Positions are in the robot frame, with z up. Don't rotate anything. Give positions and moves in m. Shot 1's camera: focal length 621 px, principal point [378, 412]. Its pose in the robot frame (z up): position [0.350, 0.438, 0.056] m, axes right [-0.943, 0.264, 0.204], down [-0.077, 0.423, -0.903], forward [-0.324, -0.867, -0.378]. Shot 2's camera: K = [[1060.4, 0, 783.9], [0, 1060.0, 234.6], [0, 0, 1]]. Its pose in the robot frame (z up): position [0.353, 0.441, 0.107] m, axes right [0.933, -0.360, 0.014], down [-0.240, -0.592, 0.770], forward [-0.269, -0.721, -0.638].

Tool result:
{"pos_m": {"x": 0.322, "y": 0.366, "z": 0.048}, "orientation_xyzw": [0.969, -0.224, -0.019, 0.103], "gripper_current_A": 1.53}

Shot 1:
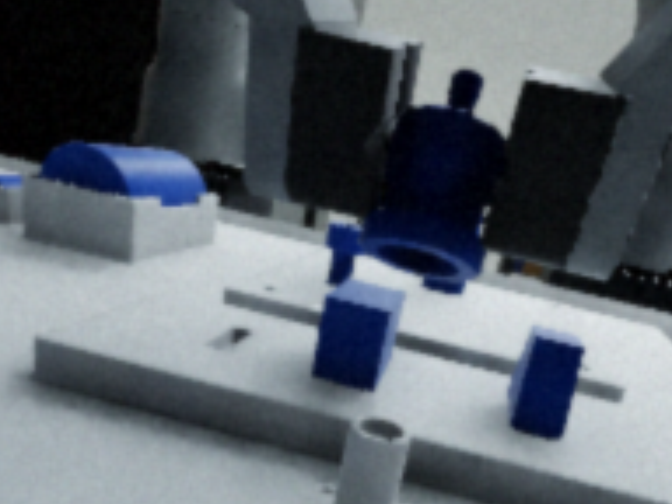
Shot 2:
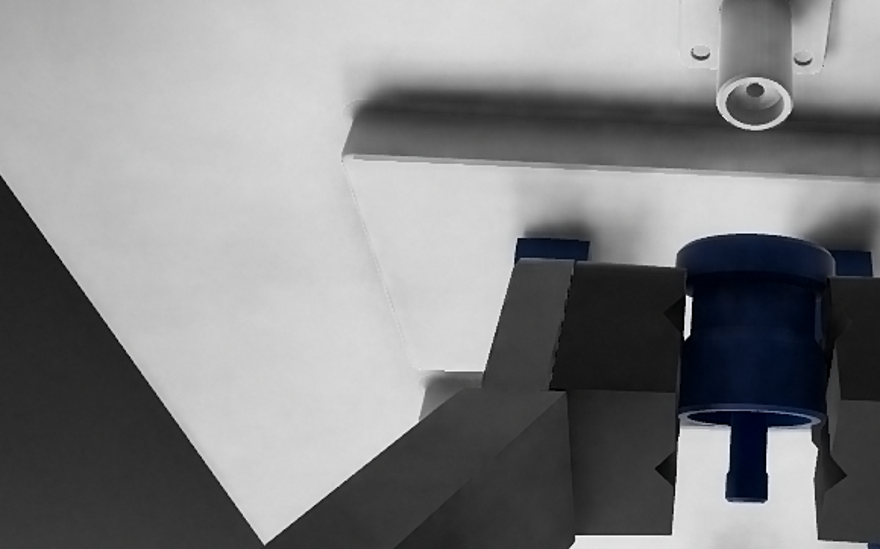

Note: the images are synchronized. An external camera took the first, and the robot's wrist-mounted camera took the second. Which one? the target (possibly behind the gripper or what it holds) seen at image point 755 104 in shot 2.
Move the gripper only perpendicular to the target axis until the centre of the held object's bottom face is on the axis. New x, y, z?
{"x": 0.321, "y": 0.364, "z": 0.048}

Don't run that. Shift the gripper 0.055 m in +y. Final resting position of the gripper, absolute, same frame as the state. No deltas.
{"x": 0.322, "y": 0.421, "z": 0.048}
